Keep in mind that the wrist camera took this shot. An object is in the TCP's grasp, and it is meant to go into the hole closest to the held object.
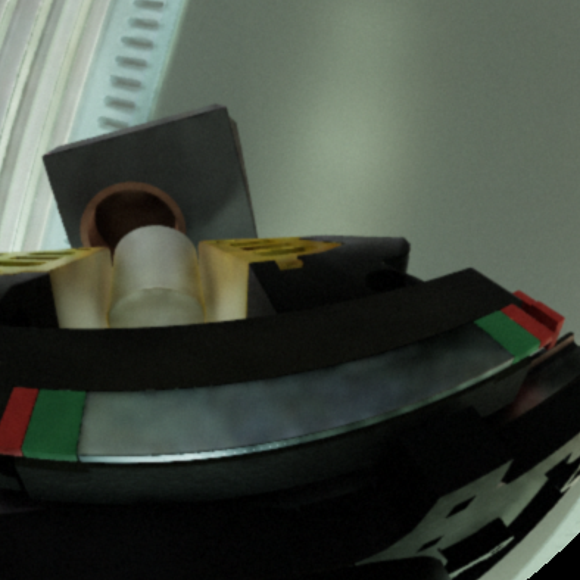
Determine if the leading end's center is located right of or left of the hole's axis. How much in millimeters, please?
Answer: 7 mm right
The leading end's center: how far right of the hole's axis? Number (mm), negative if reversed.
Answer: 7
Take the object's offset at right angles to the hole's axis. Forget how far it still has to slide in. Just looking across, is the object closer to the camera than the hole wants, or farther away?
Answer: farther away
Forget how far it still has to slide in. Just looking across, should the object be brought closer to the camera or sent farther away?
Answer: closer
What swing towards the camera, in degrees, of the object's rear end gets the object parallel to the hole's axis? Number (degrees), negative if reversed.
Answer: 14
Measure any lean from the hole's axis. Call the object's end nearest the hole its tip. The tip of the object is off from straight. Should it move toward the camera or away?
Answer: away
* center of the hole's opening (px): (132, 233)
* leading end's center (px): (155, 259)
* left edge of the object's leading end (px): (113, 257)
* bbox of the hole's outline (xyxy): [87, 189, 178, 273]
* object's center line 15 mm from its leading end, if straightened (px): (155, 282)
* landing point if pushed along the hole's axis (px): (155, 248)
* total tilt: 14 degrees
